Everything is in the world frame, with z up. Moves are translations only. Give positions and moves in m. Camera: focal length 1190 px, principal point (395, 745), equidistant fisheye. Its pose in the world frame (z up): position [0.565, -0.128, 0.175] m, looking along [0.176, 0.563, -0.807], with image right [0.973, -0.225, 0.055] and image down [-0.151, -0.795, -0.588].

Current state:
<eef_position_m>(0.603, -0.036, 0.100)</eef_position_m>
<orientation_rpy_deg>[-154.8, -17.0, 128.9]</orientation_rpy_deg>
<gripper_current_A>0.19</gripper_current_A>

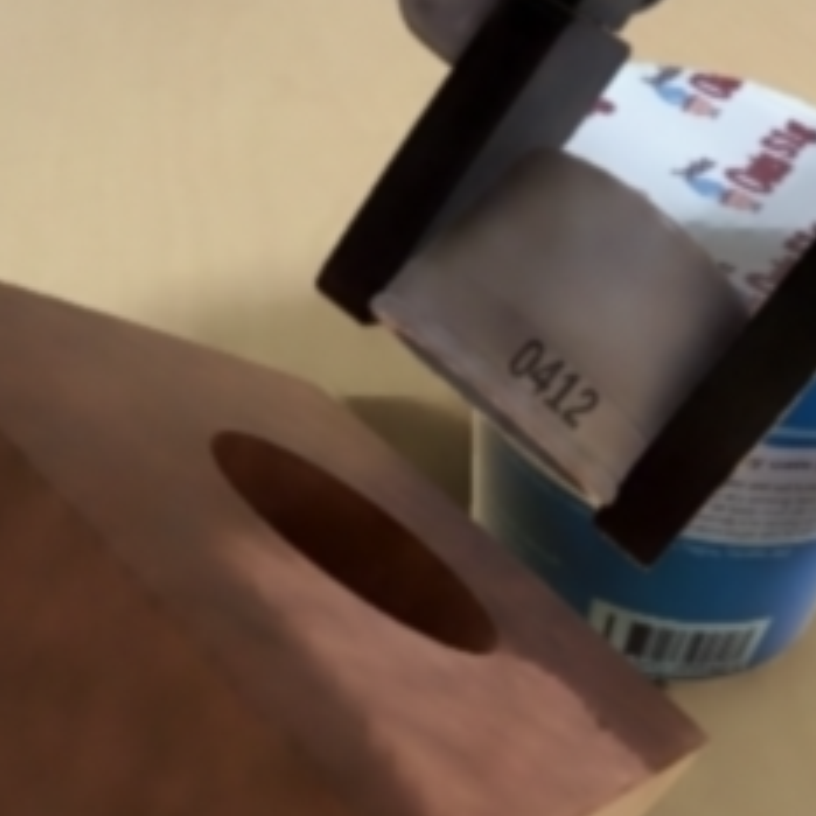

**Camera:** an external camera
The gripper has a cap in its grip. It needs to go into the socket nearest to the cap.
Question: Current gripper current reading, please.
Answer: 0.19 A

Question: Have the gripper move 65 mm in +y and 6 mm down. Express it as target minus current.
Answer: (0.000, 0.065, -0.006)
